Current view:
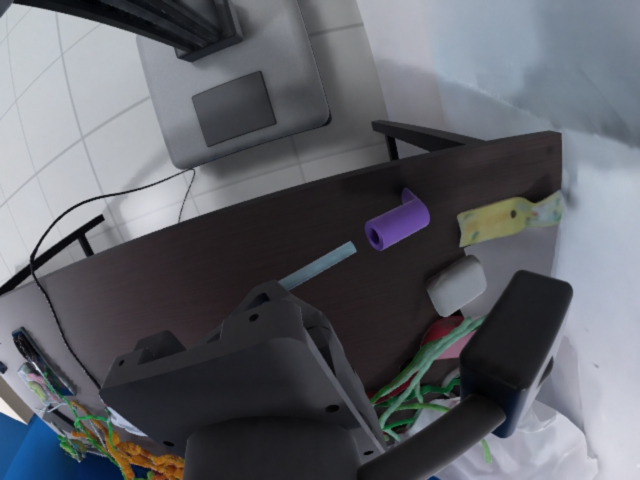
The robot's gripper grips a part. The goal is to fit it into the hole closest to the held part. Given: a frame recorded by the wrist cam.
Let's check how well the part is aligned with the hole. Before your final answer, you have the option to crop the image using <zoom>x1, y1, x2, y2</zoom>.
<zoom>290, 200, 400, 310</zoom>
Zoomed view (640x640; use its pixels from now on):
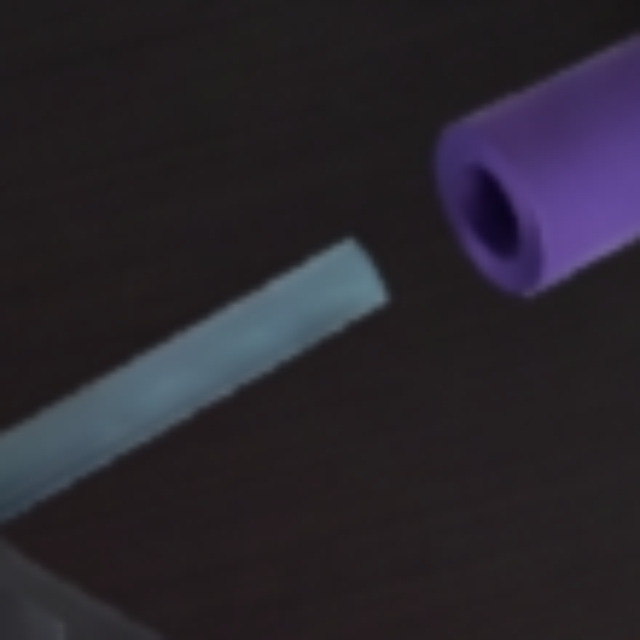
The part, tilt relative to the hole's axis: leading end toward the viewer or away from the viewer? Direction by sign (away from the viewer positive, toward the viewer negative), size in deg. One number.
-6
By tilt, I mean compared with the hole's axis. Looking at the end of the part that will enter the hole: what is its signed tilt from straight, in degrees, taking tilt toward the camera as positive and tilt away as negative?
6°
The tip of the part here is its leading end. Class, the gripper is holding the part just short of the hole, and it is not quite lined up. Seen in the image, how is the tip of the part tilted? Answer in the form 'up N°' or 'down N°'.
up 3°
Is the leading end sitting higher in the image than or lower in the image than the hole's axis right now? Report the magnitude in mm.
higher, 0.2 mm
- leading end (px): [365, 271]
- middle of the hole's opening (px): [488, 211]
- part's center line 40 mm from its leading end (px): [30, 462]
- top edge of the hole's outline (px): [463, 162]
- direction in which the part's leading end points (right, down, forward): [0.86, -0.48, 0.19]
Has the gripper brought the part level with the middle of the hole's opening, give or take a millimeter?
no
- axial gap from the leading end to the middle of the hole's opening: 15.7 mm
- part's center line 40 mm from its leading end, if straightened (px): [23, 440]
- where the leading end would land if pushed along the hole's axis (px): [485, 210]
